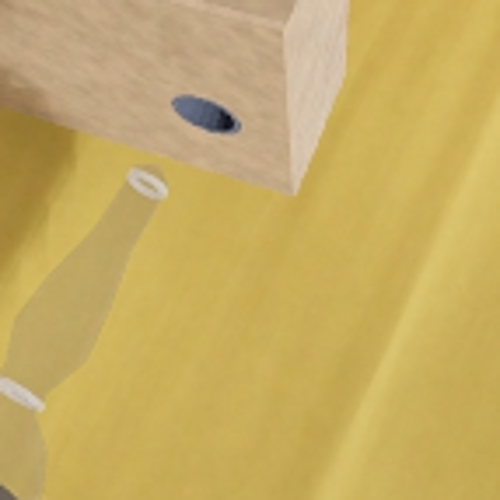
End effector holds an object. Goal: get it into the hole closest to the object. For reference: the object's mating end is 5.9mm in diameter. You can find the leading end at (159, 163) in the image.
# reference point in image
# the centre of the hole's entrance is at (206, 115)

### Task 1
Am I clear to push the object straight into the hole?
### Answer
No. Tilt the object's rear end 8° to the right and 2° away from the viewer, pivoting on its leading end. Shift the object 2.7 mm to the right and 0.8 mm away from the viewer. Then push it straight in.
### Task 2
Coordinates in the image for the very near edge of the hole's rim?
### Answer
(211, 104)
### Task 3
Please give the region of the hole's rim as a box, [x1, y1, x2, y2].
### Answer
[178, 99, 234, 131]
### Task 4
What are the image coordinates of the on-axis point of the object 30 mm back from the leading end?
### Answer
(26, 378)
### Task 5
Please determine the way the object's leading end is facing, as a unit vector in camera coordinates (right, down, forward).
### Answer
[0.52, -0.83, 0.22]
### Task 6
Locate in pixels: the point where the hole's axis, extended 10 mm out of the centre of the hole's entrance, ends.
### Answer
(174, 188)
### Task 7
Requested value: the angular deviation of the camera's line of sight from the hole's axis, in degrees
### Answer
67°
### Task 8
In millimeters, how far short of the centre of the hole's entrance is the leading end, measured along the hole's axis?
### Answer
8.2 mm
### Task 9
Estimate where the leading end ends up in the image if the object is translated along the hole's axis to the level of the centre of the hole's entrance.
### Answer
(186, 104)
